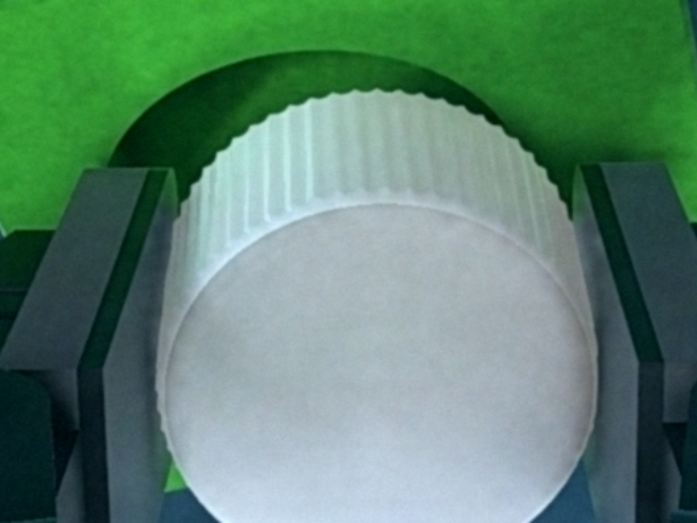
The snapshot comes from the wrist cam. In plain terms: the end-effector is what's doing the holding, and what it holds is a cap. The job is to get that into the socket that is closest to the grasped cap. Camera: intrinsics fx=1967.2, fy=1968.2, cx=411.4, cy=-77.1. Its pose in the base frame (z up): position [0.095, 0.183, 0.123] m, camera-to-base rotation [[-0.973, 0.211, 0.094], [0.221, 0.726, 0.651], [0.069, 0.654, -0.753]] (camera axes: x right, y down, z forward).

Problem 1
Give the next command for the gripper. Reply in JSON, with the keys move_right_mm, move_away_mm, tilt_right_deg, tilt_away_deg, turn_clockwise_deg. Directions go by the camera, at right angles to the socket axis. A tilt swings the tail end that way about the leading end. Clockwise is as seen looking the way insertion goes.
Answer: {"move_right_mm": -4.2, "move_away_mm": -2.2, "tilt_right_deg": 1, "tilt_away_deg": 22, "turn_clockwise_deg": 0}

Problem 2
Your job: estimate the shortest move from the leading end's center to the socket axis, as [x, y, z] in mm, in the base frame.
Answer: [3.7, -3.0, 0.0]

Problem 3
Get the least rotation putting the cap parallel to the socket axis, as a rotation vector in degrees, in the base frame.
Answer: [-22, 4, 0]

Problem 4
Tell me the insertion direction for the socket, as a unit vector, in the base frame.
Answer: [0.00, 0.00, -1.00]

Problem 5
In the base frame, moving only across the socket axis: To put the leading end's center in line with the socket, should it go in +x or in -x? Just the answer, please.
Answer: +x

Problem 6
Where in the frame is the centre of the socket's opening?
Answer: (315, 200)

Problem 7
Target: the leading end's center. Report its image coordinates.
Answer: (372, 277)

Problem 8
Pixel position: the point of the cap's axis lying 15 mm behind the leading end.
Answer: (379, 380)

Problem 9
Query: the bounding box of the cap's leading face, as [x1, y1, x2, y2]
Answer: [165, 87, 578, 455]

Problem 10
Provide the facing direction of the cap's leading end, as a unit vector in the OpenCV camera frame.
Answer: [-0.05, -0.32, 0.95]

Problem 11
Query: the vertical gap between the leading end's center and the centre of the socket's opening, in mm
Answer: 6.5 mm

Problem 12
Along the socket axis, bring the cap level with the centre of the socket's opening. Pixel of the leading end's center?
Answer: (368, 214)

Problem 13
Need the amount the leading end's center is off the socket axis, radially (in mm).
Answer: 4.8 mm
